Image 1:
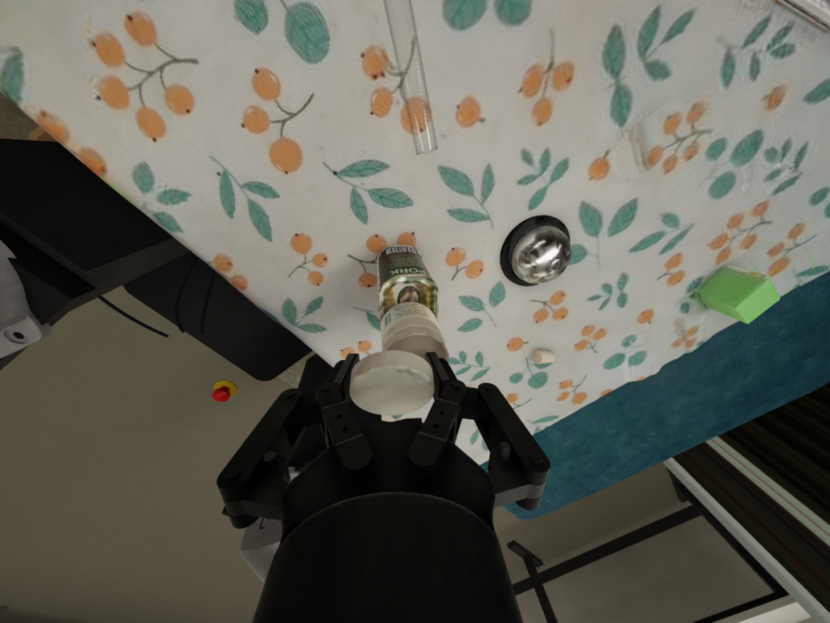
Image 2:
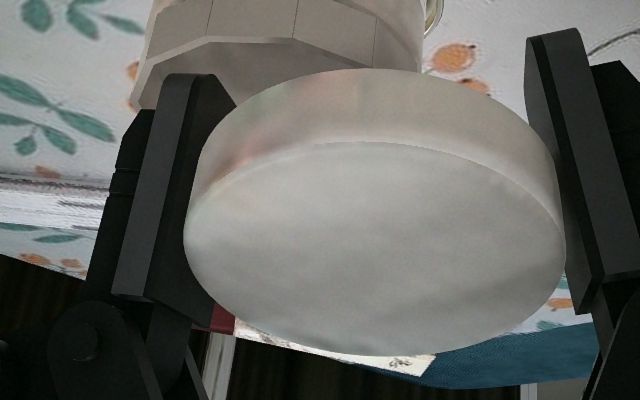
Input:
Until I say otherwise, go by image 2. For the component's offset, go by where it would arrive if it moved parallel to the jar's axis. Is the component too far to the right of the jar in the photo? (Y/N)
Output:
Y
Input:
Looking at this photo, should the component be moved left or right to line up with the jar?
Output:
It should be moved left.
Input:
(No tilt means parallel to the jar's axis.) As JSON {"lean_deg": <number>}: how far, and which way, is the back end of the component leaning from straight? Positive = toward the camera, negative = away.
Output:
{"lean_deg": 13}
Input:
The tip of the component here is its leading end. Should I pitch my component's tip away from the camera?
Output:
No.
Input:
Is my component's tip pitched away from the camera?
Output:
Yes.
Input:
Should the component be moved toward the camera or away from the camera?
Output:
away from the camera
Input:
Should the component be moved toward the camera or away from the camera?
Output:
away from the camera
